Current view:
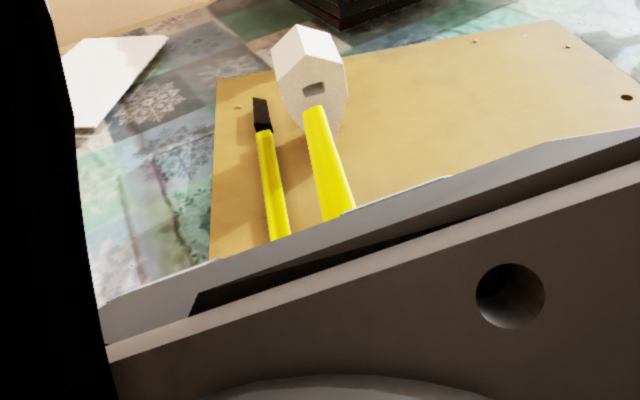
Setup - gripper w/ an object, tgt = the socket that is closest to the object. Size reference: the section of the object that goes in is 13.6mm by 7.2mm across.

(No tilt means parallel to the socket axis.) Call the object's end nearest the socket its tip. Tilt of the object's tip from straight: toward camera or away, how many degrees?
Away, 9°
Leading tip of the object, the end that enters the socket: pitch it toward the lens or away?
Toward the lens
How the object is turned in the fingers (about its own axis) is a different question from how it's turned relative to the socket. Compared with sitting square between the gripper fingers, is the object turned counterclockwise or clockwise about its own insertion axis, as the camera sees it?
Counterclockwise
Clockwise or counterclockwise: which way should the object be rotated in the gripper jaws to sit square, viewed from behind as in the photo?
Clockwise
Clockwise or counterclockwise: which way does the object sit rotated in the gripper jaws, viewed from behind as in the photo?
Counterclockwise
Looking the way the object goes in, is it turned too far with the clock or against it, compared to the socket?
Against it
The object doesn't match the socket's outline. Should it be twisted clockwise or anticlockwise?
clockwise
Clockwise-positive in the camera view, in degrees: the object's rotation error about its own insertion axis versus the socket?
-13°
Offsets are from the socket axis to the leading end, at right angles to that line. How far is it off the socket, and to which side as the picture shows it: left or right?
4.8 mm to the left
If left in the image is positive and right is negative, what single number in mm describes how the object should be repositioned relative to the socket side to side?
-4.8 mm
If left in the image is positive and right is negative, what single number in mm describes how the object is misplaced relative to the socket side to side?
+4.8 mm
